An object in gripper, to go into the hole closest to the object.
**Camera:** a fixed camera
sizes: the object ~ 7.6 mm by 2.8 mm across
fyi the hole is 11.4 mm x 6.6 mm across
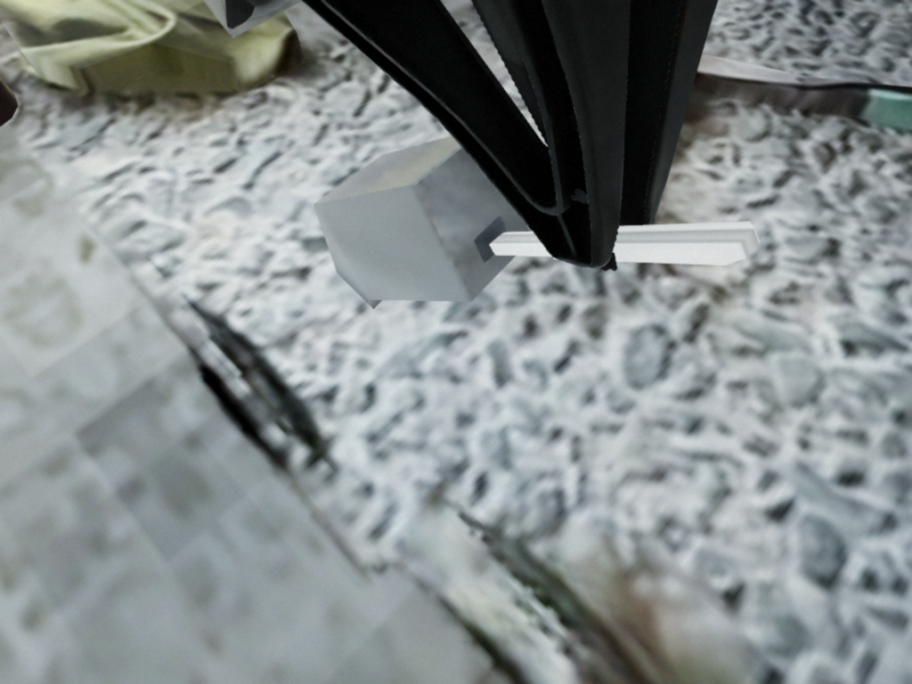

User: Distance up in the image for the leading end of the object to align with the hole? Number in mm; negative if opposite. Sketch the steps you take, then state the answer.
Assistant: Leading end at x=498, y=243, hole at x=492, y=239
Gap along the axis ≈ 0.9 mm
Pushed straight in, it lands at x=495, y=243
Its miss has a component of 5.0 px down in the image
Scale that way ≈ 4.17 px/mm
Offset = 5.0 / 4.17 = 1.2 mm
Final answer: 1.2
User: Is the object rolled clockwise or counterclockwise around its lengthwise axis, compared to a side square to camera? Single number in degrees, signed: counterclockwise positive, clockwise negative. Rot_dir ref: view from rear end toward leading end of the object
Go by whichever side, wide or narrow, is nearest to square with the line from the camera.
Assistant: 35
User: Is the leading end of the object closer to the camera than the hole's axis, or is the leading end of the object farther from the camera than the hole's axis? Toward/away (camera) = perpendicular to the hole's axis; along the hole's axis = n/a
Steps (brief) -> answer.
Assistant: Leading end at x=498, y=243, hole at x=492, y=239
Gap along the axis ≈ 0.9 mm
Pushed straight in, it lands at x=495, y=243
Its miss has a component of 3.0 px farther from the camera
Scale that way ≈ 2.79 px/mm
Offset = 3.0 / 2.79 = 1.1 mm
Final answer: farther
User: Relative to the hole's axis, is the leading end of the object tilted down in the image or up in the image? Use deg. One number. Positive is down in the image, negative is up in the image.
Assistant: -2
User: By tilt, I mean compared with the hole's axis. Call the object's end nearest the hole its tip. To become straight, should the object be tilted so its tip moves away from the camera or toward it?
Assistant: It should be tilted so its tip moves toward the camera.
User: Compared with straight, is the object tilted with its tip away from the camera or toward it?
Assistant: It's tilted with its tip away from the camera.
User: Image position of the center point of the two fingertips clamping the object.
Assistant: x=602, y=238
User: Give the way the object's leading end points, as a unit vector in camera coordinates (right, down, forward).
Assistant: [-0.50, -0.14, 0.85]
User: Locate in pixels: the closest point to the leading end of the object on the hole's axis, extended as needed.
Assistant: x=495, y=238
